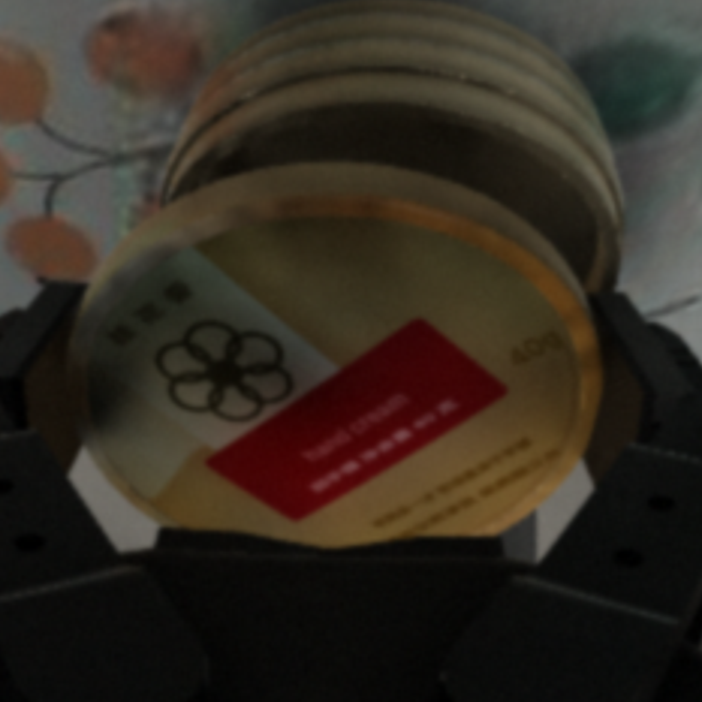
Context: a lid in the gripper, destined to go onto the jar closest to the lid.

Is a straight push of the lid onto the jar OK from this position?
No. Swing the lid's rear end 4 degrees to the left and 14 degrees further from the camera, pivoting on its leading end. Shift the lid 6 mm to the right and 1 mm nearer to the camera. Then push it straight on.
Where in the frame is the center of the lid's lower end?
(334,384)
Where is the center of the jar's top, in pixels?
(387,277)
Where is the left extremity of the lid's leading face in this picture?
(76,366)
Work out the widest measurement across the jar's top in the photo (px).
462 px
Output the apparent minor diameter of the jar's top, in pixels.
296 px
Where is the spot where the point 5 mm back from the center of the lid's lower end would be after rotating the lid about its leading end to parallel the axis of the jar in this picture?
(331,414)
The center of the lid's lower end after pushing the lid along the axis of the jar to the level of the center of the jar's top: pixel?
(346,277)
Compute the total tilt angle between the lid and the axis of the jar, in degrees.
14 degrees
